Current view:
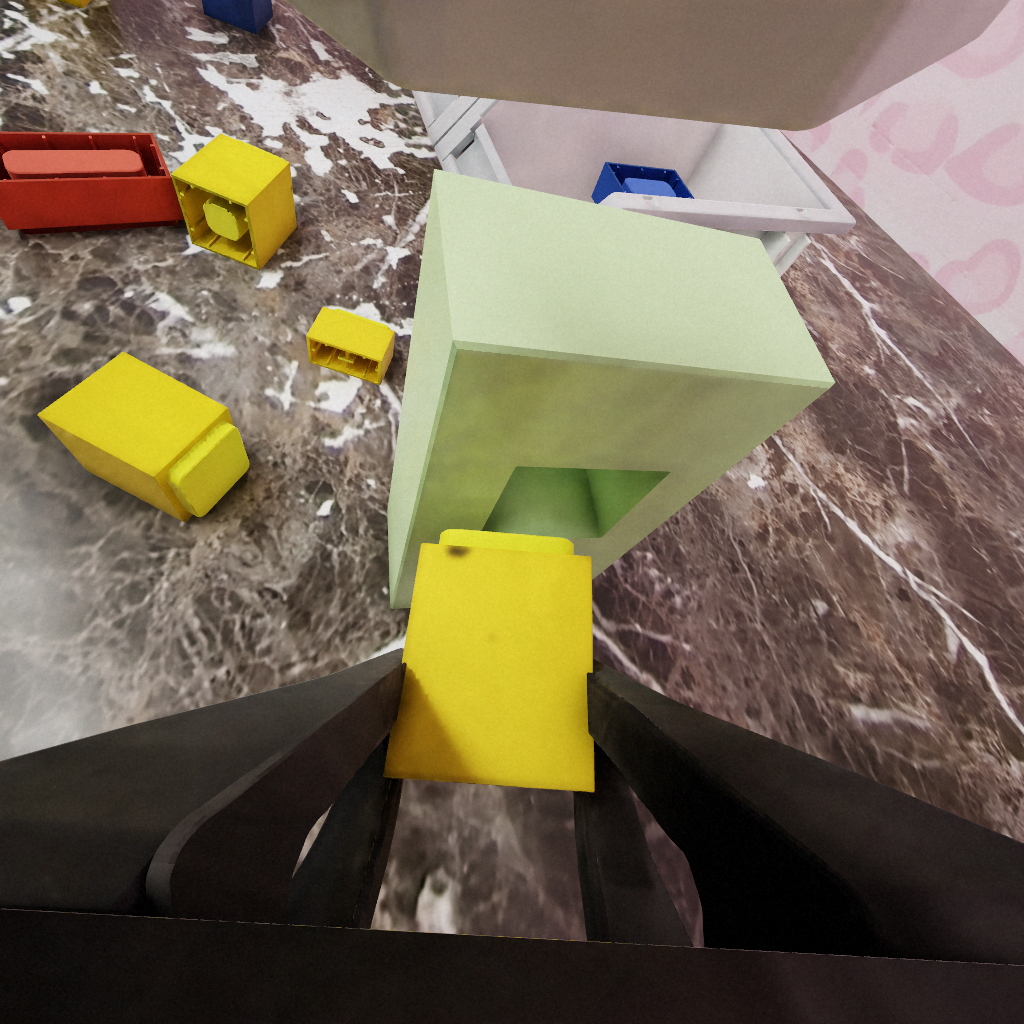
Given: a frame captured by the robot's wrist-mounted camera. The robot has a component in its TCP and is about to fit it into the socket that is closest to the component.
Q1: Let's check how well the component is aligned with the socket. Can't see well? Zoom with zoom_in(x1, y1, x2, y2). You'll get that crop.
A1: zoom_in(190, 230, 800, 840)
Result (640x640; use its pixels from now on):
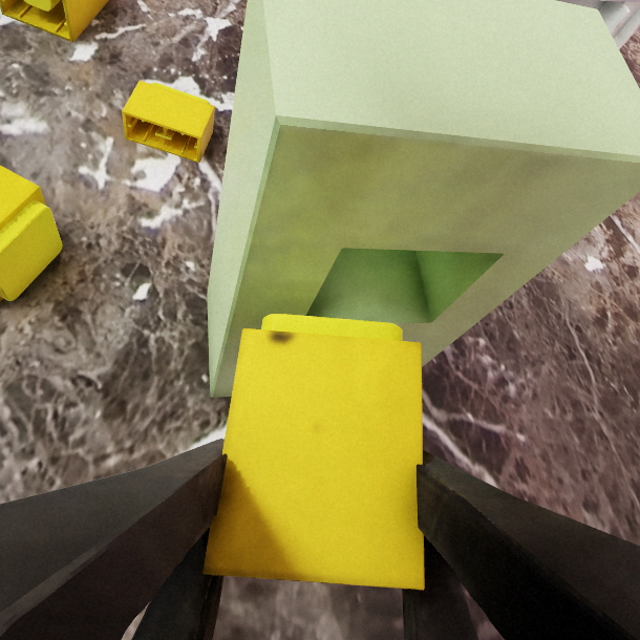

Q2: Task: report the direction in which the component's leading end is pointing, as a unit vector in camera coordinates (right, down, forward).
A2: [0.06, -0.88, 0.47]

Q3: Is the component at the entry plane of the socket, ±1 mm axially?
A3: no

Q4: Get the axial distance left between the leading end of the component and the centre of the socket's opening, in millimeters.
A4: 13.5 mm

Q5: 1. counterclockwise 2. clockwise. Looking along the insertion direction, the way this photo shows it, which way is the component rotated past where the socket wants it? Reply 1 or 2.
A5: 1

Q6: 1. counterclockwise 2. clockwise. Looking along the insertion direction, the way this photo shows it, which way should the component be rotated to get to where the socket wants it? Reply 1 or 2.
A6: 2

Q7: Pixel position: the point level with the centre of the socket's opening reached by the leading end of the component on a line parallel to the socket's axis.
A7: [322, 286]

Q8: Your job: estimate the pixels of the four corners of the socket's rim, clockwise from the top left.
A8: [341, 247], [504, 253], [431, 322], [300, 324]

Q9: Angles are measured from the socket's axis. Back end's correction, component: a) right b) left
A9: a

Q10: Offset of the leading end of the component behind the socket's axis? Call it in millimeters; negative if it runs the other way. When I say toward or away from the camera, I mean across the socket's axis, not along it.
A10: -8.8

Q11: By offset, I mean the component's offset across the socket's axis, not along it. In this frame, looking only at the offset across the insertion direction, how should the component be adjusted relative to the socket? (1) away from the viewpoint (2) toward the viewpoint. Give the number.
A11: 1

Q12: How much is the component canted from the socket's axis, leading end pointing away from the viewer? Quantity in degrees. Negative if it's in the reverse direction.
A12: 4

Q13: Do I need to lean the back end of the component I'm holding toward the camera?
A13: No.

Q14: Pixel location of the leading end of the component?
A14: [330, 344]

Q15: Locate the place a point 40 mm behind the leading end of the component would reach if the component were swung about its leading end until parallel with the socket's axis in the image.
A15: [359, 558]

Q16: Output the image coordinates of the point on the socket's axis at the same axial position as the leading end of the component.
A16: [405, 346]
